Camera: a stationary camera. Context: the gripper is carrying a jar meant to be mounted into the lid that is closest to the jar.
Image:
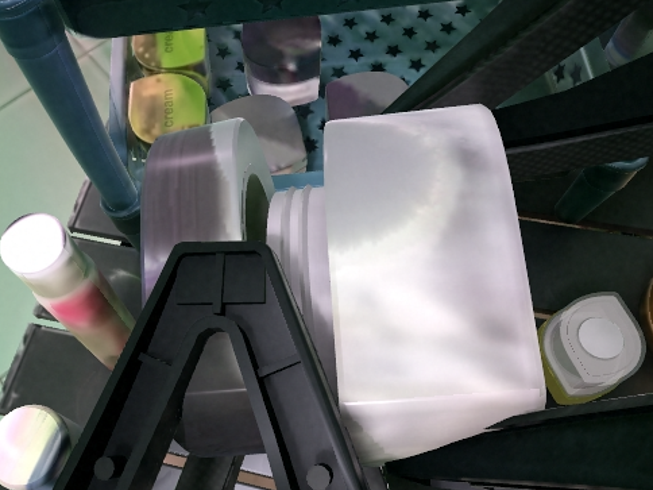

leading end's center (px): x=289, y=298
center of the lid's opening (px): x=272, y=283
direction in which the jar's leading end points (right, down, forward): [-0.97, 0.10, 0.23]
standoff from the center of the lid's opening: 2.6 mm
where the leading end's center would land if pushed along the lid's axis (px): x=273, y=300
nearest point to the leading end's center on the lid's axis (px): x=287, y=281
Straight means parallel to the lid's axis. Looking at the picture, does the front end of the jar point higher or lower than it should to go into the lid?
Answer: higher
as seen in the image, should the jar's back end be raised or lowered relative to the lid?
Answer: it should be raised.
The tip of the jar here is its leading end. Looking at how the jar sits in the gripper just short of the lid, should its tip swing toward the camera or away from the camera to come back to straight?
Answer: Its tip should swing 2° toward the camera.
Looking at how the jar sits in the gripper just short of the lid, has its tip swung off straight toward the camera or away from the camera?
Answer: Its tip has swung 2° away from the camera.
